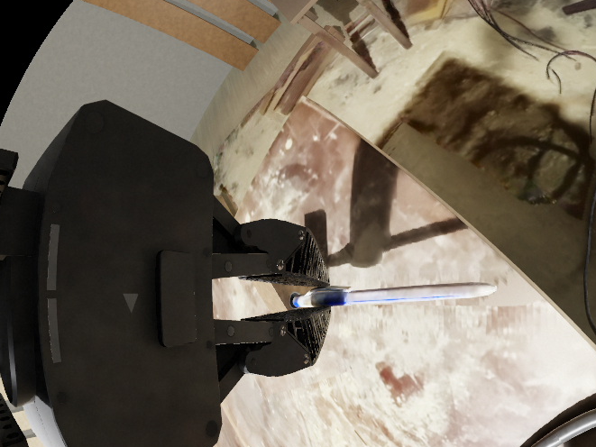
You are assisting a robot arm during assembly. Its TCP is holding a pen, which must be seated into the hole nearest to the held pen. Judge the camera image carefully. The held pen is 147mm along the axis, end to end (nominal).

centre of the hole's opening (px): (295, 300)
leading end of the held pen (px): (296, 300)
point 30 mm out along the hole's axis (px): (324, 299)
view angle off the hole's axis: 38.9°
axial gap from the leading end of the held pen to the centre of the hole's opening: 2 mm
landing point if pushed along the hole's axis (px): (294, 300)
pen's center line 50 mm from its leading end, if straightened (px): (348, 298)
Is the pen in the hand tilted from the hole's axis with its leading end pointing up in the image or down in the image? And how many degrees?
down, 0.4°
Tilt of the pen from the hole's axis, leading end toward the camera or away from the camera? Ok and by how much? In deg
away, 7.3°
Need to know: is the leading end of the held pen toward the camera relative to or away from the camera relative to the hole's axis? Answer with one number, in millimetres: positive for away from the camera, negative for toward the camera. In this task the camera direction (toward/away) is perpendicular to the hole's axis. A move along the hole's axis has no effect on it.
-1
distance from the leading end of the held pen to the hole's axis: 1 mm
